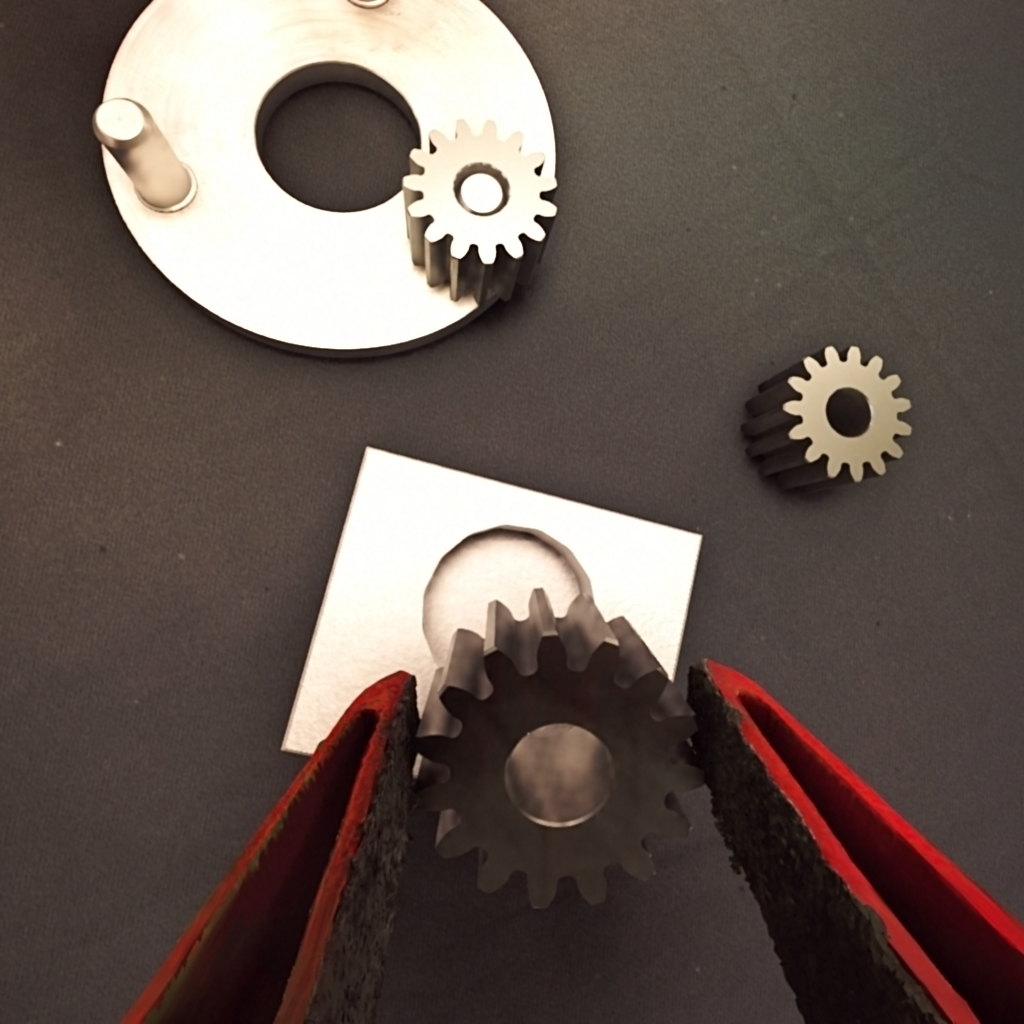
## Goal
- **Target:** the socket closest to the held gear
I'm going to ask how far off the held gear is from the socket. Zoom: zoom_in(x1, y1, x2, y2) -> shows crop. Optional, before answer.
zoom_in(380, 390, 910, 920)
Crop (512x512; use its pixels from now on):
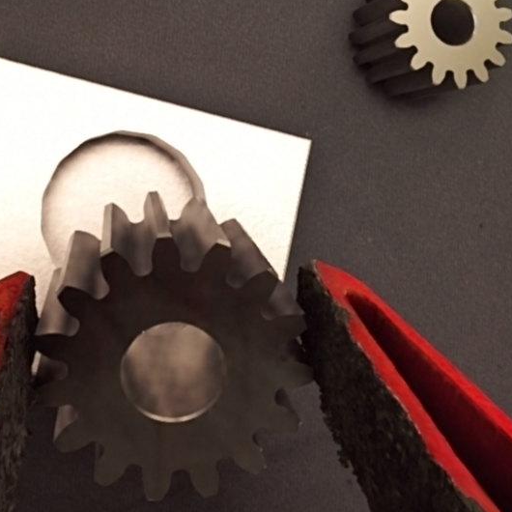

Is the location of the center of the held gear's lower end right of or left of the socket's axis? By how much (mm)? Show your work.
Leading end at (160, 297), socket at (126, 214)
Gap along the axis ≈ 39.1 mm
Pushed straight in, it lands at (132, 264)
Its miss has a component of 6.1 px right
Scale that way ≈ 3.76 px/mm
Offset = 6.1 / 3.76 = 1.6 mm
Final answer: Right, 1.6 mm

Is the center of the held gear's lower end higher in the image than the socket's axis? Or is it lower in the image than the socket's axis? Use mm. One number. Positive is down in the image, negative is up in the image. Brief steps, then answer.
Leading end at (160, 297), socket at (126, 214)
Gap along the axis ≈ 39.1 mm
Pushed straight in, it lands at (132, 264)
Its miss has a component of 50.2 px down in the image
Scale that way ≈ 3.86 px/mm
Offset = 50.2 / 3.86 = 13.0 mm
Final answer: 13.0

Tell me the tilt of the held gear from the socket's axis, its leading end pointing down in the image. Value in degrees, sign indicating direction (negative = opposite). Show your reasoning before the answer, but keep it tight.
Leading end at (160, 297)
20 mm back along its center line: (170, 353)
If it were straight, that would be at (184, 325)
The difference has a component of 28.6 px down in the image
At about 6.59 px/mm, that's 28.6 / 6.59 = 4.3 mm
Its rear end leans asin(4.3 / 20) = 12° that way, so its leading end points up in the image
Final answer: -12

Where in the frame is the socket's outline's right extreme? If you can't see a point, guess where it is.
(209, 213)

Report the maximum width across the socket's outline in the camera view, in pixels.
172 px

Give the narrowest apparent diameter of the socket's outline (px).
167 px

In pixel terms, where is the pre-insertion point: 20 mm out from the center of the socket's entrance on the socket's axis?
(137, 220)

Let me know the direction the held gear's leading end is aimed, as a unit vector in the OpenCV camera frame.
[-0.02, -0.12, 0.99]

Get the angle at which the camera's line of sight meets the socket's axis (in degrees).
8°

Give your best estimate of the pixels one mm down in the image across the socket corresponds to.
3.8

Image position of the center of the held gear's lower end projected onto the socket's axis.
(151, 229)
